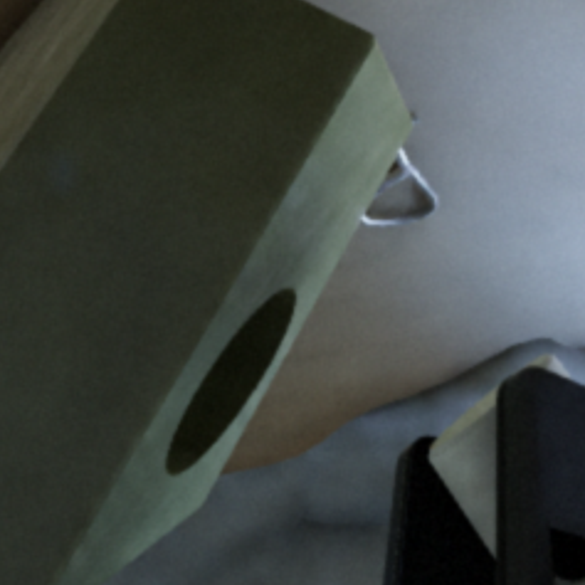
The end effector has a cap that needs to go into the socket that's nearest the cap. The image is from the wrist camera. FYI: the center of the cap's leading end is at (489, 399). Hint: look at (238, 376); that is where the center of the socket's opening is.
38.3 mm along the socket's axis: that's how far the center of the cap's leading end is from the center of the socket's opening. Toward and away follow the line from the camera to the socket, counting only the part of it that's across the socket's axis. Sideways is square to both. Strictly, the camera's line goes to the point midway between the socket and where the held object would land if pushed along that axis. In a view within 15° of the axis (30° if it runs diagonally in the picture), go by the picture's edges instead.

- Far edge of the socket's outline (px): (260, 381)
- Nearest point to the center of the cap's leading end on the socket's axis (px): (446, 491)
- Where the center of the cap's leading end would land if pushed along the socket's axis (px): (289, 292)
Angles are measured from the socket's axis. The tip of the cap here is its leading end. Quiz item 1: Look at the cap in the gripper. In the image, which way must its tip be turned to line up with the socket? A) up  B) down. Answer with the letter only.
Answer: B
